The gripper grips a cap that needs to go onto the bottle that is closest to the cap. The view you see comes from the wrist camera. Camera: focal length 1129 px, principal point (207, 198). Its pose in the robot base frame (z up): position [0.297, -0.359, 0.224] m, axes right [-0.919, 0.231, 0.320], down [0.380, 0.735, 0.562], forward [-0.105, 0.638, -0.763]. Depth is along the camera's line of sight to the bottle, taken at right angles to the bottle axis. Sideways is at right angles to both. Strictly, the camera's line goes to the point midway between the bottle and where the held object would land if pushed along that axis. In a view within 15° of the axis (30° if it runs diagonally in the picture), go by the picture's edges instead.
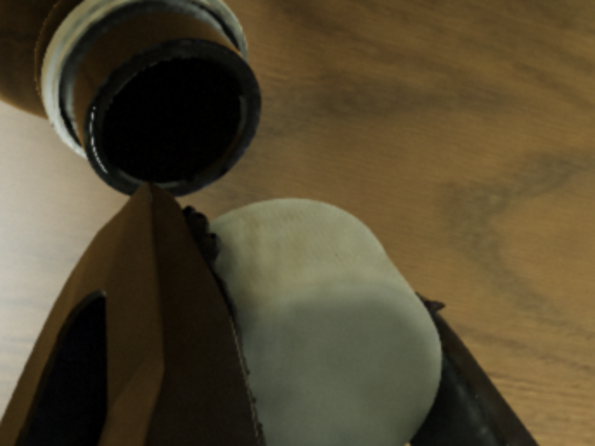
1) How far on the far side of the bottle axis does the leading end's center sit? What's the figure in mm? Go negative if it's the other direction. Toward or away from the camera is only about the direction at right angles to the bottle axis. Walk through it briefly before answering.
Leading end at (267, 313), bottle at (175, 124)
Gap along the axis ≈ 30.8 mm
Pushed straight on, it lands at (184, 165)
Its miss has a component of 40.0 px further from the camera
Scale that way ≈ 6.07 px/mm
Offset = 40.0 / 6.07 = 6.6 mm
So: 6.6
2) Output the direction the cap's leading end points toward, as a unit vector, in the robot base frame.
[-0.02, 0.13, -0.99]
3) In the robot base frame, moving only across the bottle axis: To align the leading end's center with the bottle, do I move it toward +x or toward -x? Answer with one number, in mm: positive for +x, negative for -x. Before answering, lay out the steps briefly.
Move to the right ≈ 1.7 mm, along [-0.99, -0.17, 0.00]
Move further from the camera ≈ -6.6 mm, along [-0.17, 0.99, 0.00]
x: 1.7 × -0.99 + -6.6 × -0.17 = -0.6 mm
So: -0.6
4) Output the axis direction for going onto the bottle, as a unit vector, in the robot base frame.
[0.00, 0.00, -1.00]
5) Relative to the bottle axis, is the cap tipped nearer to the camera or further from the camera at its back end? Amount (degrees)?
nearer, 8°
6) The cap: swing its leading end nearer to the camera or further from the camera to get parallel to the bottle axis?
nearer
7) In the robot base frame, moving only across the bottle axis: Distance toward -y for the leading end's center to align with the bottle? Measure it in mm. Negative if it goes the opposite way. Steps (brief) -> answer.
Move to the right ≈ 1.7 mm, along [-0.99, -0.17, 0.00]
Move further from the camera ≈ -6.6 mm, along [-0.17, 0.99, 0.00]
y: 1.7 × -0.17 + -6.6 × 0.99 = -6.8 mm
So: 6.8
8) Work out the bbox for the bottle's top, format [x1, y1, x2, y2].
[83, 40, 262, 202]
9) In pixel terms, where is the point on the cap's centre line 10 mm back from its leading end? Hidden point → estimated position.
(297, 366)
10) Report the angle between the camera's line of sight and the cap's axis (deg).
39°
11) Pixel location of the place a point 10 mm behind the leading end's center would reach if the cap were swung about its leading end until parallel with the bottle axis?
(301, 374)
